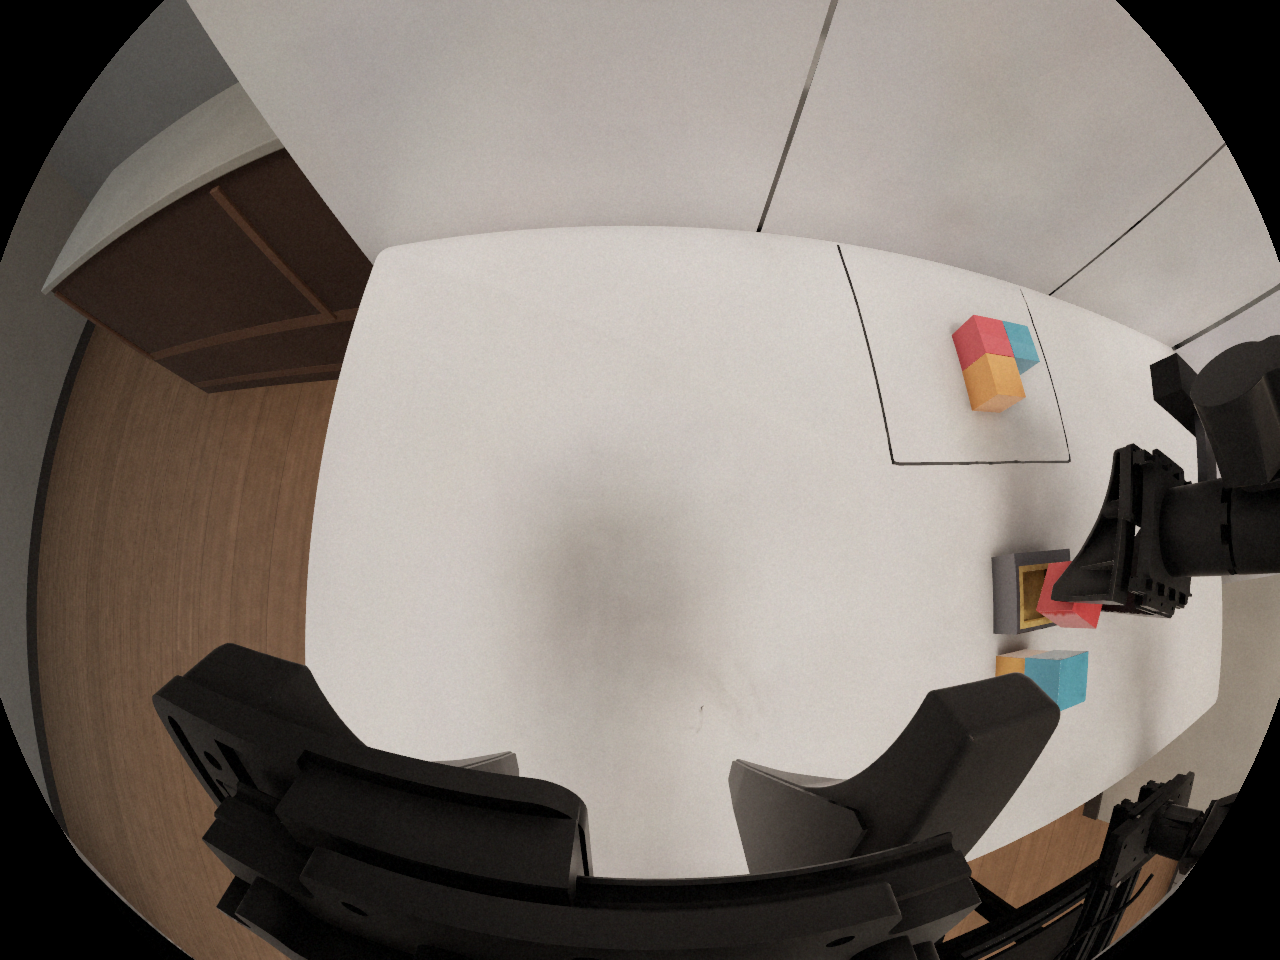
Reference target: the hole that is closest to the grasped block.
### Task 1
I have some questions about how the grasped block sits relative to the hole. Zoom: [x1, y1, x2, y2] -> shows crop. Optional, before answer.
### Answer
[990, 550, 1090, 650]
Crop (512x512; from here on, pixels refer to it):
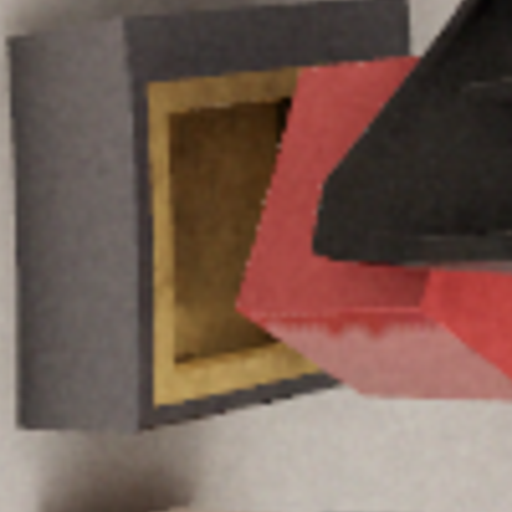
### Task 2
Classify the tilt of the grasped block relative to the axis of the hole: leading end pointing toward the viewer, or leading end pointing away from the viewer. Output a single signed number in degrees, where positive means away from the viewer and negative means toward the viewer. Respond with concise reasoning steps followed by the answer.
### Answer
Leading end at (334, 235)
10 mm back along its center line: (379, 233)
If it were straight, that would be at (379, 231)
The difference has a component of 0.2 px toward the viewer
At about 3.55 px/mm, that's 0.2 / 3.55 = 0.1 mm
Its back end leans asin(0.1 / 10) = 1° that way, so its leading end points away from the viewer
Answer: 1
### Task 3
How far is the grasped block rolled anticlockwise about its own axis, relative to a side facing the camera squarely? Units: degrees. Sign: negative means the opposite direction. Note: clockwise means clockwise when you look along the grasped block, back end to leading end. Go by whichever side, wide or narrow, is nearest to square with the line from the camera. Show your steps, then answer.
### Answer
Across its leading end, its midline runs from (300, 354) to (365, 117)
Square to the camera, that would run from (327, 362) to (338, 107)
So it's rolled about 22° clockwise
Answer: -22
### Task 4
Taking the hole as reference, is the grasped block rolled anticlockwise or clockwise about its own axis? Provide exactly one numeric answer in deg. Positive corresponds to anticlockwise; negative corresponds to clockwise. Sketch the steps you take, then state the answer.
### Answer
Across its leading end, its midline runs from (300, 354) to (365, 117)
Matched to the hole, that would run from (333, 361) to (332, 108)
So it's rolled about 27° clockwise
Answer: -27
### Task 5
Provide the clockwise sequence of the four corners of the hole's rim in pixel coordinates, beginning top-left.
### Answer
(166, 110), (317, 92), (325, 341), (173, 373)
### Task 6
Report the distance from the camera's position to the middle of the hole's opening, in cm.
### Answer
44.1 cm
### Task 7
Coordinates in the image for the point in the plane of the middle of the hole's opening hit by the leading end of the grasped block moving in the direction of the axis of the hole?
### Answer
(250, 241)
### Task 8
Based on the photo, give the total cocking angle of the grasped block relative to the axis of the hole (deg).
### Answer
2°
